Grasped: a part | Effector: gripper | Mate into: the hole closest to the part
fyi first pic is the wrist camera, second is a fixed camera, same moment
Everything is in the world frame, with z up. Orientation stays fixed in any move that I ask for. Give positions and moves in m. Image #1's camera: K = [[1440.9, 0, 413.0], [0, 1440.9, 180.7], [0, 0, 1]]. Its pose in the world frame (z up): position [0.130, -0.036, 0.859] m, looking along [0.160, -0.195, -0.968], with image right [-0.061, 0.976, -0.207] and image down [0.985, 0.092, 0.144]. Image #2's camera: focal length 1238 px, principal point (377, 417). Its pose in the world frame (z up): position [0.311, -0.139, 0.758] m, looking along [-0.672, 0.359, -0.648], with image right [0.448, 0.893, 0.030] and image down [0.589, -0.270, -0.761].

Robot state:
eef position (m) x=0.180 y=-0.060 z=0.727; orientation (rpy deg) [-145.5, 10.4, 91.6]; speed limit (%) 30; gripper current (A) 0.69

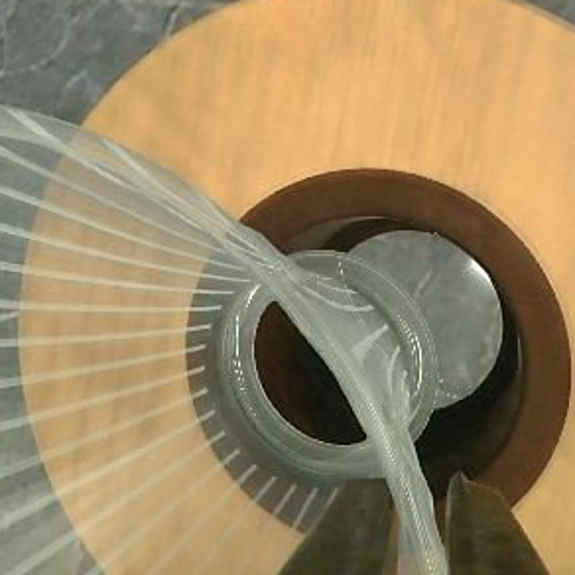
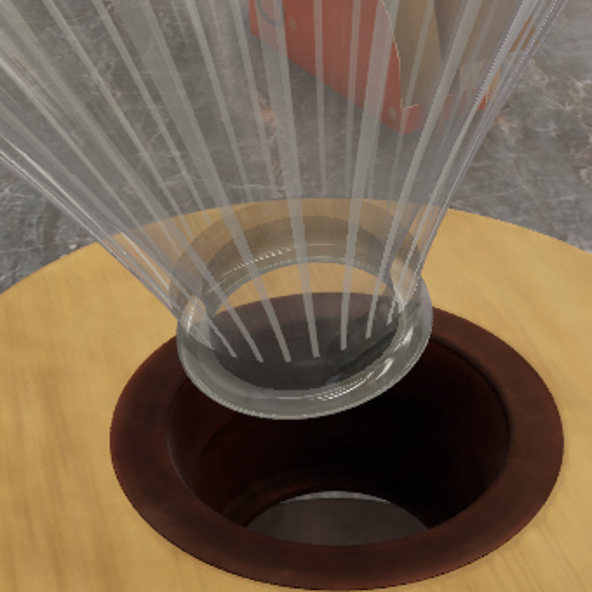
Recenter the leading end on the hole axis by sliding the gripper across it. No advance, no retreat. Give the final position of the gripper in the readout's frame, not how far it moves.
x=0.184 y=-0.057 z=0.727
